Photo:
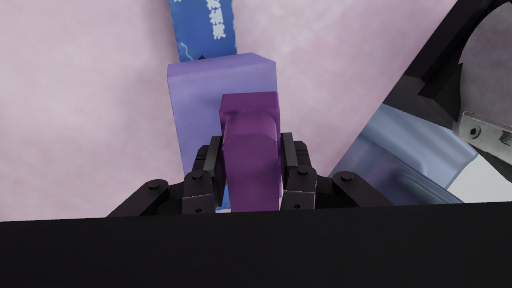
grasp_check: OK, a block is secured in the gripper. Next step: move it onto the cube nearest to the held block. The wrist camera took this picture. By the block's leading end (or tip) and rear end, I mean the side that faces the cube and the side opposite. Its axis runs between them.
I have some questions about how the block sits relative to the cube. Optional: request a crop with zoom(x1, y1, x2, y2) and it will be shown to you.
zoom(120, 40, 350, 270)
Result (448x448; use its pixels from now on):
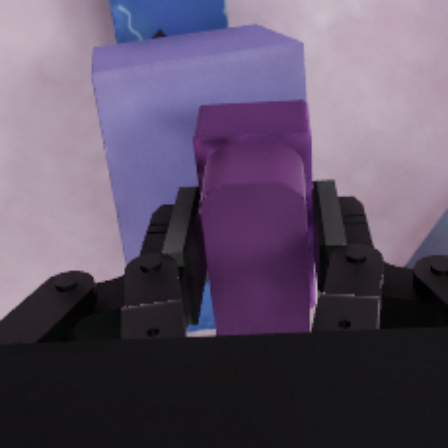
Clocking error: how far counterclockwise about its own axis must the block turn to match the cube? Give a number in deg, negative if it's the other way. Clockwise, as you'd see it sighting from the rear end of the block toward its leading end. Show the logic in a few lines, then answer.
Across its leading end, its midline runs from (209, 196) to (310, 192)
Matched to the cube, that would run from (209, 197) to (310, 191)
So it's rolled about 1° clockwise
Answer: +1
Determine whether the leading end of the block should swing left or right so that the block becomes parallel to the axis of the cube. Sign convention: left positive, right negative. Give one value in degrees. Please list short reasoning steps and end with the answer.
Leading end at (259, 194)
30 mm back along its center line: (258, 257)
If it were straight, that would be at (285, 229)
The difference has a component of 25.2 px left
At about 3.64 px/mm, that's 25.2 / 3.64 = 6.9 mm
Its rear end leans asin(6.9 / 30) = 13° that way, so its leading end points right
Answer: +13
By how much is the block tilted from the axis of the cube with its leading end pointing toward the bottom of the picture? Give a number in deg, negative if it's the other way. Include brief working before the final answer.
Leading end at (259, 194)
30 mm back along its center line: (258, 257)
If it were straight, that would be at (285, 229)
The difference has a component of 28.8 px toward the bottom of the picture
At about 3.46 px/mm, that's 28.8 / 3.46 = 8.3 mm
Its rear end leans asin(8.3 / 30) = 16° that way, so its leading end points toward the top of the picture
Answer: -16
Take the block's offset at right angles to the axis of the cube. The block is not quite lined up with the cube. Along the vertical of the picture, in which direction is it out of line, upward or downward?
Downward
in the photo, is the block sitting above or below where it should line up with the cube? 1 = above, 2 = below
2
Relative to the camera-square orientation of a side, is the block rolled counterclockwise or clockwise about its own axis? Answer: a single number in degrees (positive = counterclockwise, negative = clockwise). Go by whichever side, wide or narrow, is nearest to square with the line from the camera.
+5
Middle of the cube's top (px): (213, 159)
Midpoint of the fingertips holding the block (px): (258, 223)
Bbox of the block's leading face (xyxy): [197, 99, 312, 274]
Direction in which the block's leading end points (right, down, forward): [0.01, -0.58, 0.82]
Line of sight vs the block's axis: 34 deg
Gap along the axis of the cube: 30.2 mm
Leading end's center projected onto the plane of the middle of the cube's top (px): (239, 167)
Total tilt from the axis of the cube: 21 deg
